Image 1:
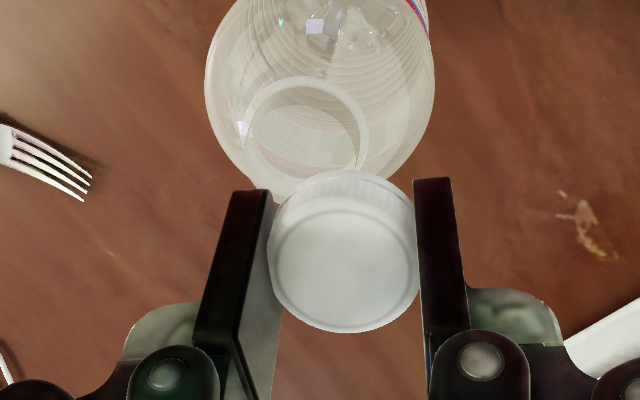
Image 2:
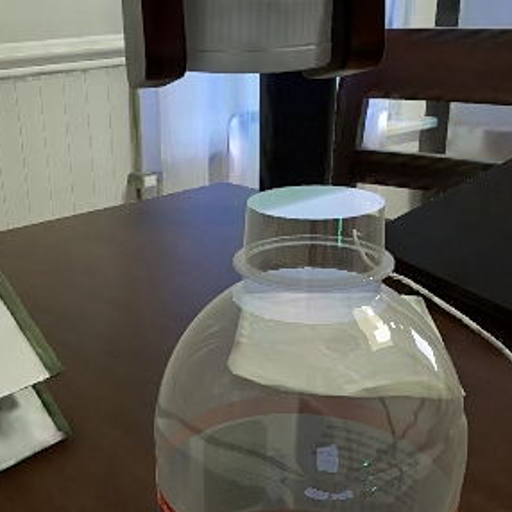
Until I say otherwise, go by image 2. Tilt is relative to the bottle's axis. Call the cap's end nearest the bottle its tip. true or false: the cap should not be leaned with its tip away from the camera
true
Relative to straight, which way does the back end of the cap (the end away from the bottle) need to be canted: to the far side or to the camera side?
Far side
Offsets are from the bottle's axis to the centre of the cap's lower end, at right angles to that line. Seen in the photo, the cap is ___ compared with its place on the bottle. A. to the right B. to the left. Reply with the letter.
B
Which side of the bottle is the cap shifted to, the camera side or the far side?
The far side, 2.9 mm.
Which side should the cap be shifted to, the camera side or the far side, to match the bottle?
The camera side, 2.9 mm.
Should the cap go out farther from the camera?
No
